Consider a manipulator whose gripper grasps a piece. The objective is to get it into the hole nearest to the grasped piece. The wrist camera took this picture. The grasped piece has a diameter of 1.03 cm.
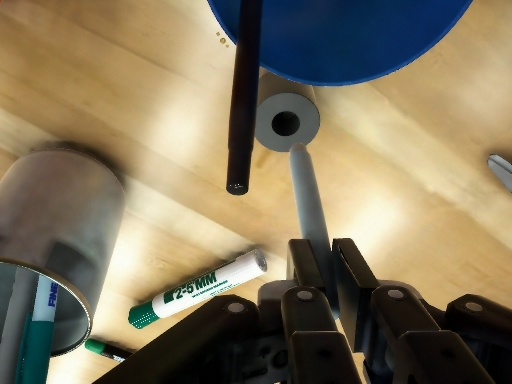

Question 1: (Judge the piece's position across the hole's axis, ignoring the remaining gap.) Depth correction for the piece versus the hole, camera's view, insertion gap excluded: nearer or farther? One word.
nearer

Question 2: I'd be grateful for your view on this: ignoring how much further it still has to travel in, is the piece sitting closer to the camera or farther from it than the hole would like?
farther

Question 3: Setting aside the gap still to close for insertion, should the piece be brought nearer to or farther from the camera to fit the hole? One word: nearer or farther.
nearer

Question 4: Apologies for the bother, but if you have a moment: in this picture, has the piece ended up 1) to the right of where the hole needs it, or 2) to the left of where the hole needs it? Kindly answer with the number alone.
1

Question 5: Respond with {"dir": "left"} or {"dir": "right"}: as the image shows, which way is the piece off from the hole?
{"dir": "right"}

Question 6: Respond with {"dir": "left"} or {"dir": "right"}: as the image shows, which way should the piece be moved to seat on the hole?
{"dir": "left"}
